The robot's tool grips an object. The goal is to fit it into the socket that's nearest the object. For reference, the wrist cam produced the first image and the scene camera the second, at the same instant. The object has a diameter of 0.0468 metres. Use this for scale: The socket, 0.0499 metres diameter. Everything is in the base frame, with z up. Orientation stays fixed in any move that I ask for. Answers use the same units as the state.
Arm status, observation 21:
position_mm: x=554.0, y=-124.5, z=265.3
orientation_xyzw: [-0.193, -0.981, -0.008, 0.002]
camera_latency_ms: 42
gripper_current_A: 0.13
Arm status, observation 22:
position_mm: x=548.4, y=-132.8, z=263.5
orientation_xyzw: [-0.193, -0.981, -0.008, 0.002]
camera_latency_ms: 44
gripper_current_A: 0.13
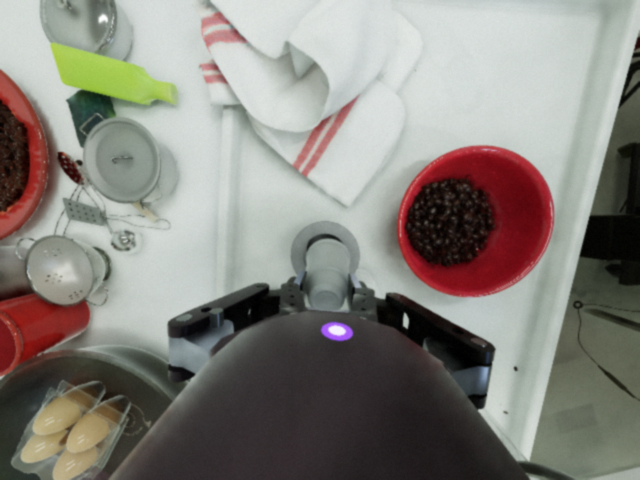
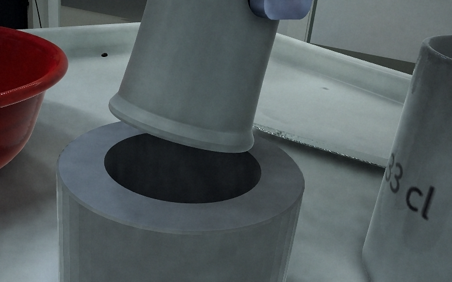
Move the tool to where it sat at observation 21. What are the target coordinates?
x=554.0, y=-124.5, z=265.3
